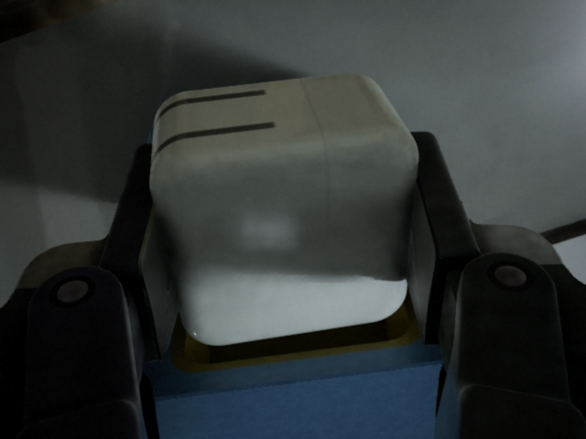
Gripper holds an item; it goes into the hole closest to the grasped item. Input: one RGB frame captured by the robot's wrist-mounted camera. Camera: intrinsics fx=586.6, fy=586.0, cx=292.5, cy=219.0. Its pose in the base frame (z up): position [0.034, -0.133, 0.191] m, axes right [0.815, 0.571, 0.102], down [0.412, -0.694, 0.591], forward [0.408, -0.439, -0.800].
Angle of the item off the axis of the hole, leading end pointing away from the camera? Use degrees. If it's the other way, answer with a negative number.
0
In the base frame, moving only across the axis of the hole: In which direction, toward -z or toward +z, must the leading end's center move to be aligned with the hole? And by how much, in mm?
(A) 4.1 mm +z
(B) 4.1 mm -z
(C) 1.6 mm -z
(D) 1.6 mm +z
C
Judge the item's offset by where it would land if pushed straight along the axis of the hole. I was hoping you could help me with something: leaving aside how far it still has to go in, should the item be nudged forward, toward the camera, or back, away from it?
back
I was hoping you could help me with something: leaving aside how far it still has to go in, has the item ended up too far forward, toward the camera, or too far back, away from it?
forward
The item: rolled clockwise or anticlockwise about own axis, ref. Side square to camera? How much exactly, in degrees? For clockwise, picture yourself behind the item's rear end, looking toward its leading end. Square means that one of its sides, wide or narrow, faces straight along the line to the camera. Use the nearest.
Anticlockwise, 6°
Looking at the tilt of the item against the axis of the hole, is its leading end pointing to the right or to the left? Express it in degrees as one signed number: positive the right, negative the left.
-2
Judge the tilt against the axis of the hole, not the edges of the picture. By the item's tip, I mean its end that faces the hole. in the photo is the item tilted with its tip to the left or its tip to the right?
left
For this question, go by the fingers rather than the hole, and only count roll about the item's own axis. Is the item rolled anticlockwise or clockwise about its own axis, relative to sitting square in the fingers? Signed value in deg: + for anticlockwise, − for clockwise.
+7
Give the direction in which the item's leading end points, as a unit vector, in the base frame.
[0.62, -0.79, -0.01]
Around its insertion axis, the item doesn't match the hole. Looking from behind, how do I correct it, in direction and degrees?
Clockwise by 4°
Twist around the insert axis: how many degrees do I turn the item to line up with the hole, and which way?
4°, clockwise
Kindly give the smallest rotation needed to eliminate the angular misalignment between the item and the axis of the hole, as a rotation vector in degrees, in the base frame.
[0, 0, 2]
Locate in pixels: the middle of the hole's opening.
[292, 298]
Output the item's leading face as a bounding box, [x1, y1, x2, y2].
[198, 244, 394, 354]
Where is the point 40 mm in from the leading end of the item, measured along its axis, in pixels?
[277, 131]
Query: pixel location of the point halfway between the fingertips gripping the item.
[288, 174]
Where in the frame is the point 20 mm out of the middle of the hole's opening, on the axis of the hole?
[284, 228]
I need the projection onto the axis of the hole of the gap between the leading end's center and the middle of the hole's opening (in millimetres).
3.1 mm
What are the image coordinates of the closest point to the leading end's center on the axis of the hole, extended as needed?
[291, 288]
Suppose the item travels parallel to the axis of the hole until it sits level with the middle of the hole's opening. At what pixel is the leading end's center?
[291, 304]
